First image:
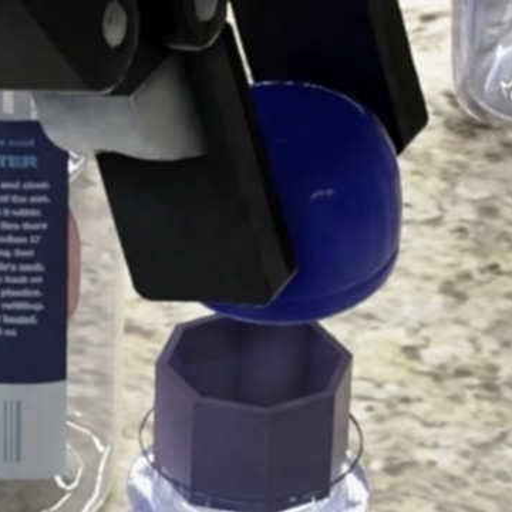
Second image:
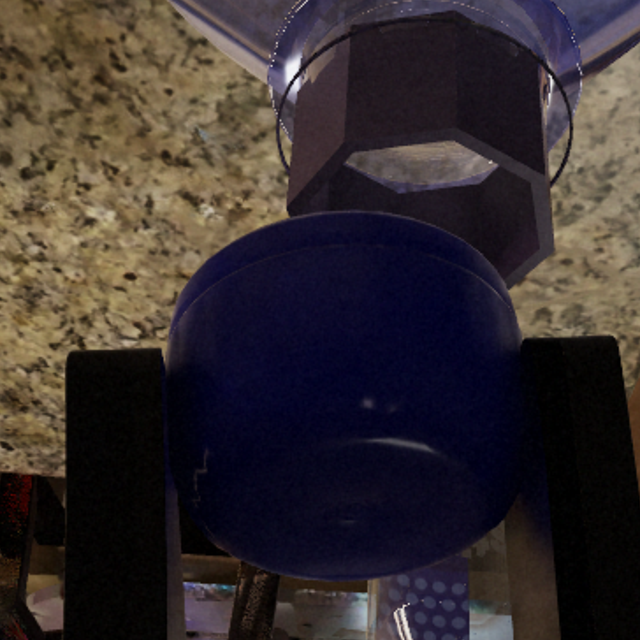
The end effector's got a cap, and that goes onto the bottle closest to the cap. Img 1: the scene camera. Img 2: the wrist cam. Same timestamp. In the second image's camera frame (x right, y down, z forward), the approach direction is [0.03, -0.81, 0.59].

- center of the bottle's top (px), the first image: (254, 359)
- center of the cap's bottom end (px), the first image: (281, 258)
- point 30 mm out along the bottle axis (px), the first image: (262, 164)
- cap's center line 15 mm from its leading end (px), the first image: (280, 166)
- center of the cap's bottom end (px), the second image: (341, 321)
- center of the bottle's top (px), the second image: (422, 229)
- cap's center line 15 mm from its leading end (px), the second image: (351, 457)
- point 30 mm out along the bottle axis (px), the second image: (419, 491)
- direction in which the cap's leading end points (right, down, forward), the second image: [-0.06, -0.81, 0.58]
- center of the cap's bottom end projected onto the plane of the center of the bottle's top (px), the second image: (347, 227)
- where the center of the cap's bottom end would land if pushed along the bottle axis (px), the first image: (278, 333)
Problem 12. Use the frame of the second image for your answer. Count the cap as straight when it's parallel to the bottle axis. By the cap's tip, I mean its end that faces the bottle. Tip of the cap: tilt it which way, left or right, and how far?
6° to the right
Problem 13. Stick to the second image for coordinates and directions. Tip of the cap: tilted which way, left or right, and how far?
6° to the left
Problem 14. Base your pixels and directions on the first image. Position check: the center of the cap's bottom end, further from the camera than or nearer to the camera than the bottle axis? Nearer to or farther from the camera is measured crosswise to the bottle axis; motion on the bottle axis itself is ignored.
further
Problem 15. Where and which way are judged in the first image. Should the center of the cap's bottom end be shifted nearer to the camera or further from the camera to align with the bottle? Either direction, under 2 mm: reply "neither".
nearer
